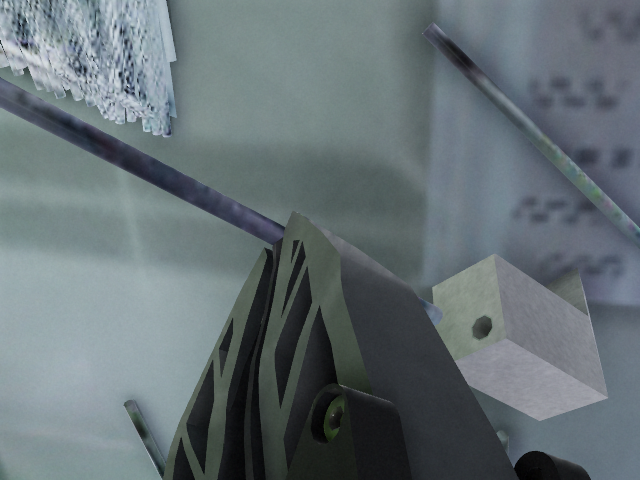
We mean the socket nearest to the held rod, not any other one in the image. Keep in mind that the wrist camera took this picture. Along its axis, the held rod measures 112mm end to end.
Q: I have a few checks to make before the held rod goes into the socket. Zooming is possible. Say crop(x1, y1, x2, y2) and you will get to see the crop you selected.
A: crop(400, 280, 510, 390)
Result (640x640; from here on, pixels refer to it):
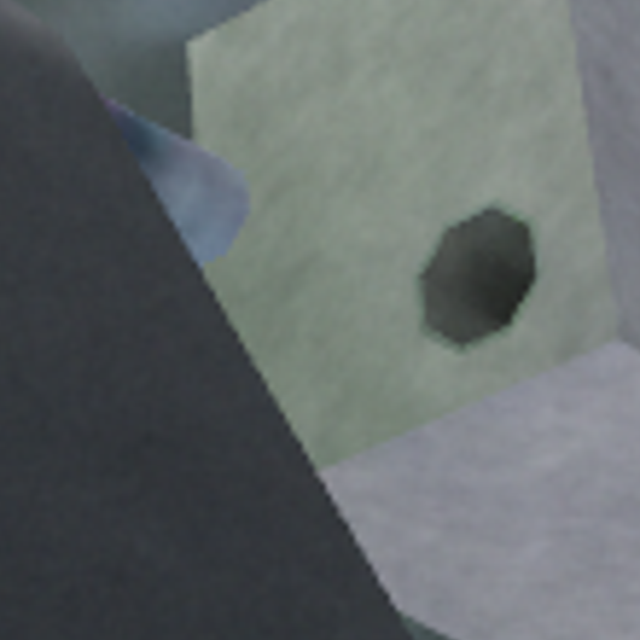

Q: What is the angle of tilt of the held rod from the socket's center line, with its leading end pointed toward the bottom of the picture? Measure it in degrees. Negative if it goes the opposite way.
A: -2

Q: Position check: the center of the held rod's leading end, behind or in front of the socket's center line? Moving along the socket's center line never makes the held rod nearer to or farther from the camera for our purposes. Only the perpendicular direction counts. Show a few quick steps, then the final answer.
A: Leading end at [208, 214], socket at [477, 276]
Gap along the axis ≈ 16.6 mm
Pushed straight in, it lands at [473, 363]
Its miss has a component of 38.9 px toward the viewer
Scale that way ≈ 17.24 px/mm
Offset = 38.9 / 17.24 = 2.3 mm
=> In front

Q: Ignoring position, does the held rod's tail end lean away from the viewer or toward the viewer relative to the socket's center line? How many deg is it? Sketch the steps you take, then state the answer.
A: Leading end at [208, 214]
10 mm back along its center line: [23, 118]
If it were straight, that would be at [34, 116]
The difference has a component of 9.3 px away from the viewer
At about 15.92 px/mm, that's 9.3 / 15.92 = 0.6 mm
Its tail end leans asin(0.6 / 10) = 3° that way, so its leading end points toward the viewer
=> Away, 3°

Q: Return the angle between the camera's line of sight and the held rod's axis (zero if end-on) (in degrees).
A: 53°

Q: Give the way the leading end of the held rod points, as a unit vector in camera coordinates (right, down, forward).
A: [0.80, 0.42, 0.43]

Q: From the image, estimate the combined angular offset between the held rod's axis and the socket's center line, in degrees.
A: 4°
